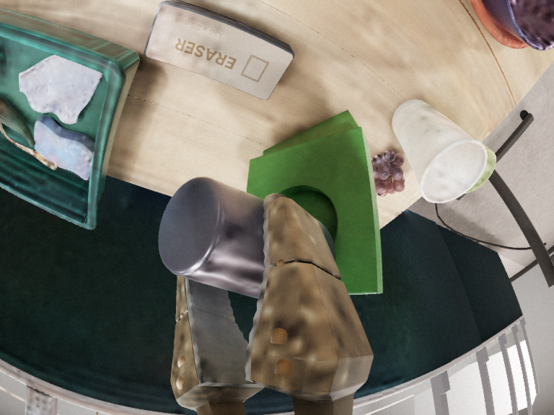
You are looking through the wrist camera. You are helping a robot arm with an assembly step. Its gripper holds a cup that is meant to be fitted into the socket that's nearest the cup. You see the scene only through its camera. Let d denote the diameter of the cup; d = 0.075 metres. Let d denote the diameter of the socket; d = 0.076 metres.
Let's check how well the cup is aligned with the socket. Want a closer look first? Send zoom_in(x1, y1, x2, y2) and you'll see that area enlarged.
zoom_in(140, 160, 380, 400)
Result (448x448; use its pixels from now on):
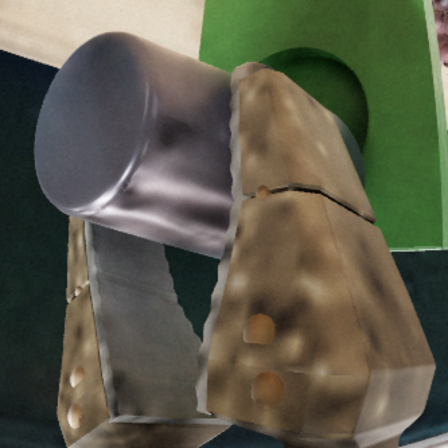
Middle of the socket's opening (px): [286, 126]
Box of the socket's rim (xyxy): [216, 47, 368, 212]
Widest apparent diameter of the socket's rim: 172 px
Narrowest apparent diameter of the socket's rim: 144 px
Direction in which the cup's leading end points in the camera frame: [0.53, 0.32, 0.78]
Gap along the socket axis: 0.6 mm
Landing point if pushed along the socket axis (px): [281, 185]
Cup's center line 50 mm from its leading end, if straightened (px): [208, 161]
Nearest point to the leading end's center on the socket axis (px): [285, 126]
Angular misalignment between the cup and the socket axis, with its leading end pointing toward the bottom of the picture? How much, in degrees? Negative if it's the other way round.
-0.3
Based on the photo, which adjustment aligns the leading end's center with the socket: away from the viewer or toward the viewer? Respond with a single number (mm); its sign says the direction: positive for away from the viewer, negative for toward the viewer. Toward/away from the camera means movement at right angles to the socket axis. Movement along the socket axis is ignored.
10.0
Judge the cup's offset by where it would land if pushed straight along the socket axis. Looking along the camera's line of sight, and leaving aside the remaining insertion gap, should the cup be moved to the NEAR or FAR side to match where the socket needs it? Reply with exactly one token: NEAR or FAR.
FAR
